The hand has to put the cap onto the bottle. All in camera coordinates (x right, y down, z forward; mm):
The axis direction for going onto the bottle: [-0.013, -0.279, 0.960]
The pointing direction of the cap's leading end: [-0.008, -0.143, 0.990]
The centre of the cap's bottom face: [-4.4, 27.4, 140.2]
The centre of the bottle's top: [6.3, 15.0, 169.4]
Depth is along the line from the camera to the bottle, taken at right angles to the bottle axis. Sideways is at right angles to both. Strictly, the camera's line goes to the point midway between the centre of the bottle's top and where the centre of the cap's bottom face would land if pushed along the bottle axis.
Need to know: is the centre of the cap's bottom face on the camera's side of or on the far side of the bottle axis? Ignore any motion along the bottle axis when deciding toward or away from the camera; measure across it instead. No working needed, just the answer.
Far side
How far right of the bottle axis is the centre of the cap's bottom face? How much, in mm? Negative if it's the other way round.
-11
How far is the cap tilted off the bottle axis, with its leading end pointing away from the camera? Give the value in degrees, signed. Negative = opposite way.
8
